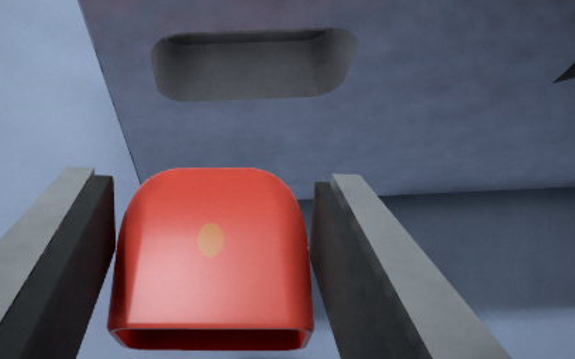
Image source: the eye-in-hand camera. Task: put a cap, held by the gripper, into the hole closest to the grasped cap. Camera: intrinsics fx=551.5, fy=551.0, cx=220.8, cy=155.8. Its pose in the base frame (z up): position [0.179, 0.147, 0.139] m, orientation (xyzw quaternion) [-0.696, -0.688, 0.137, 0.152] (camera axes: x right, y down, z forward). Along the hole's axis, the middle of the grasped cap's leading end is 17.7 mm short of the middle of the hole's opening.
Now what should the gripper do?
Swing the cap's tail end 3.4 degrees to the right and 6.6 degrees away from the viewer, pivoting on its leading end. Twist it 3.0 degrees clockwise, as seen from its tail end. Shift the cap 8 mm to the right and 5 mm toward the viewer. Then guide it straight in.

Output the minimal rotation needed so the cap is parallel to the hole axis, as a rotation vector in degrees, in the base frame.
[0, 6, 4]

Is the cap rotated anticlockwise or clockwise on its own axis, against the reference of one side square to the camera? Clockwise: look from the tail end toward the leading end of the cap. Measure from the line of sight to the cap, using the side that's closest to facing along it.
anticlockwise

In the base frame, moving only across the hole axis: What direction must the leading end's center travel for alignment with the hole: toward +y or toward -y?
+y

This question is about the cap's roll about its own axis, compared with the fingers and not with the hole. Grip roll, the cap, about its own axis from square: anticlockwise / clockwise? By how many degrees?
anticlockwise, 3.8 degrees

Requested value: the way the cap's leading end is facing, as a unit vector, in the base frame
[-0.99, 0.03, -0.11]

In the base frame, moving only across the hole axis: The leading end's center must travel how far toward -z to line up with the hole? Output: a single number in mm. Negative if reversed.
-5

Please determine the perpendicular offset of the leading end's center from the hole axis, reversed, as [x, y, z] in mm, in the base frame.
[-0.3, 7.2, 5.1]
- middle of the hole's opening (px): [252, 68]
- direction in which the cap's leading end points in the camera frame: [0.01, -0.87, 0.50]
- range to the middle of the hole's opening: 9.4 cm
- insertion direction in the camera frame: [-0.05, -0.92, 0.40]
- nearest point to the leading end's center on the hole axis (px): [261, 165]
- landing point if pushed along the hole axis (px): [209, 85]
